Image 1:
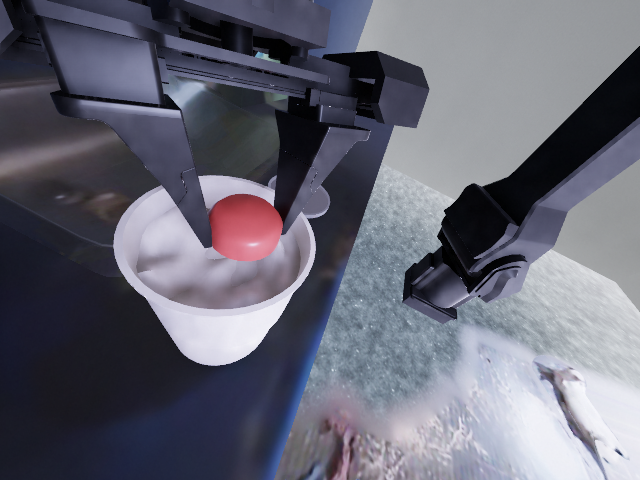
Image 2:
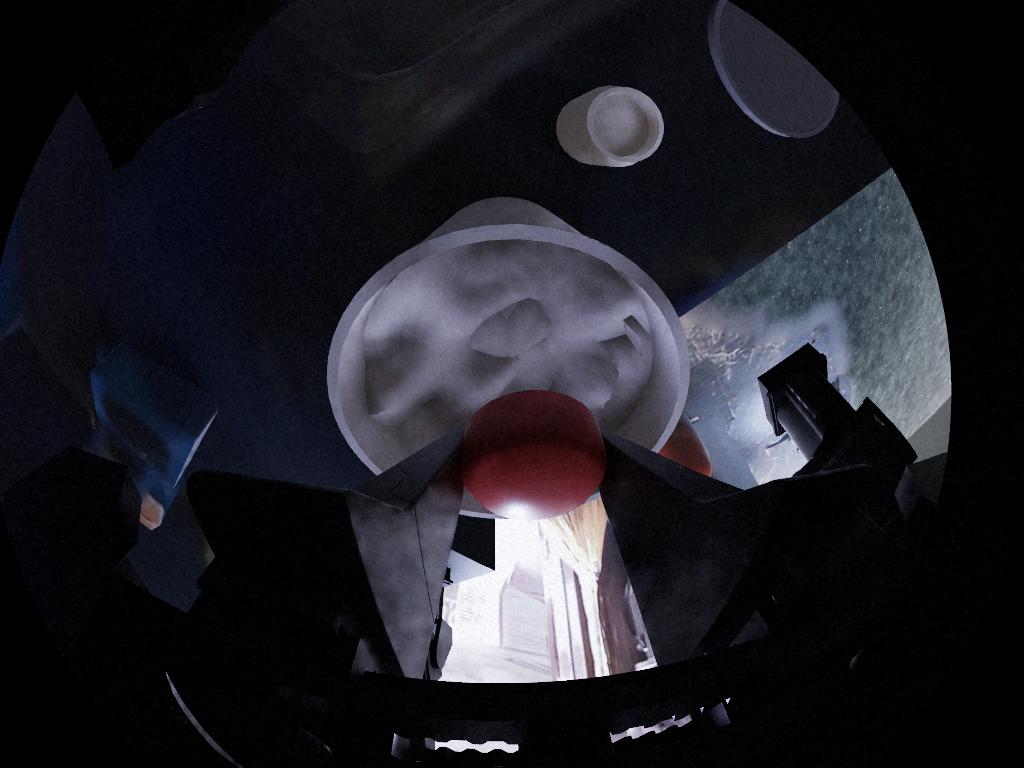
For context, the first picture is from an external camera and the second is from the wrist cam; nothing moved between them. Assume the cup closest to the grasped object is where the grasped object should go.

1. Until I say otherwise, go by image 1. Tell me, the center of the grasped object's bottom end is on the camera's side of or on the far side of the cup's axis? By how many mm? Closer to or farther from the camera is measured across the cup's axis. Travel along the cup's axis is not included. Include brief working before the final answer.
Image 1: leading end at (245, 233), cup at (230, 229)
Image 2: leading end at (531, 443), cup at (510, 417)
Let g be the gap along the axis, d the offset away from image 1's camera, and s the offset to the right in image 1
s ≈ 8.6 mm
In image 1 it looks -1.3 mm out along the axis: 0.68 g + 0.74 d - 0.03 s = -1.3
In image 2 it looks 8.2 mm out along the axis: 0.67 g - 0.68 d + 0.3 s = 8.2
Solving: g = 3.6 mm, d = -4.7 mm
Answer: Camera's side, 4.7 mm
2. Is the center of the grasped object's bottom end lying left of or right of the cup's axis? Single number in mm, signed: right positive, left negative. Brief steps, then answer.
Leading end at (245, 233), cup at (230, 229)
Gap along the axis ≈ 3.6 mm
Pushed straight in, it lands at (244, 237)
Its miss has a component of 14.6 px right
Scale that way ≈ 1.7 px/mm
Offset = 14.6 / 1.7 = 8.6 mm
Answer: +8.6
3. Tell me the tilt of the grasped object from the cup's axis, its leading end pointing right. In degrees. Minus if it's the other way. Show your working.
Leading end at (245, 233)
10 mm back along its center line: (246, 222)
If it were straight, that would be at (246, 221)
The difference has a component of 0.0 px left
At about 1.8 px/mm, that's 0.0 / 1.8 = 0.0 mm
Its tail end leans asin(0.0 / 10) = 0° that way
Answer: 0
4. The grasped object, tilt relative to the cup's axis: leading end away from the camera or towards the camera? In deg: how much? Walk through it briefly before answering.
If it were straight, the grasped object would be seen about 42° from end-on
It's seen about 41° from end-on
Its tail end leans 42 - 41 = 1° towards the camera, so its leading end points away from the camera
Answer: Away, 1°
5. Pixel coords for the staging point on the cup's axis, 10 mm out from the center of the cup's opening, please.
(231, 218)
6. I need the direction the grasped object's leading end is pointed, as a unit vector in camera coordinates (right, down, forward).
[-0.32, 0.63, 0.71]
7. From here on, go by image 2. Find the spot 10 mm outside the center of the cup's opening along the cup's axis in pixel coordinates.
(511, 441)
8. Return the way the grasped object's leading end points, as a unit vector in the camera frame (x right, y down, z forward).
[-0.03, -0.61, 0.79]
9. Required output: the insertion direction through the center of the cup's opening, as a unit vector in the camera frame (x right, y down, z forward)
[-0.04, -0.60, 0.80]
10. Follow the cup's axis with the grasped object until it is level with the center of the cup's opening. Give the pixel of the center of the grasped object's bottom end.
(530, 435)
